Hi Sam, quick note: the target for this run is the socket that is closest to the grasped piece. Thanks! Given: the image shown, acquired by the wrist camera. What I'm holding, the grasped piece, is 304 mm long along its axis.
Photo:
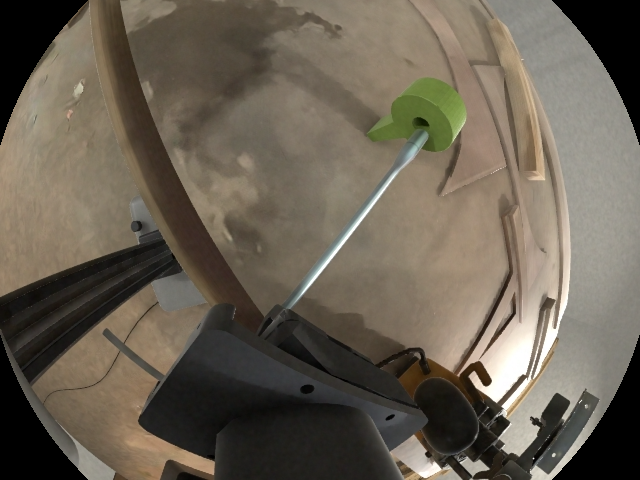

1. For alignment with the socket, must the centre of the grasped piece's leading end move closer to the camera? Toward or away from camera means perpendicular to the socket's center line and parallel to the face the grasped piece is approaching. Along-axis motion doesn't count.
yes

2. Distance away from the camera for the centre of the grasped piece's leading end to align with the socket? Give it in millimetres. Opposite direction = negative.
-3.6

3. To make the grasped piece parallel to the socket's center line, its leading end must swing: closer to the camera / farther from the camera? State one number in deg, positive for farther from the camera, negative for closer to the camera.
-1
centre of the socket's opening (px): (420, 125)
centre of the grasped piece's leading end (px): (421, 134)
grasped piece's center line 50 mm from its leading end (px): (393, 170)
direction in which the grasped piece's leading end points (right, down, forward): [0.63, -0.77, 0.09]
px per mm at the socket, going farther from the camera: 0.7
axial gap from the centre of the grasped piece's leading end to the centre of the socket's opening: 5.4 mm
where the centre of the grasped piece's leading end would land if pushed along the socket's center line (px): (424, 131)
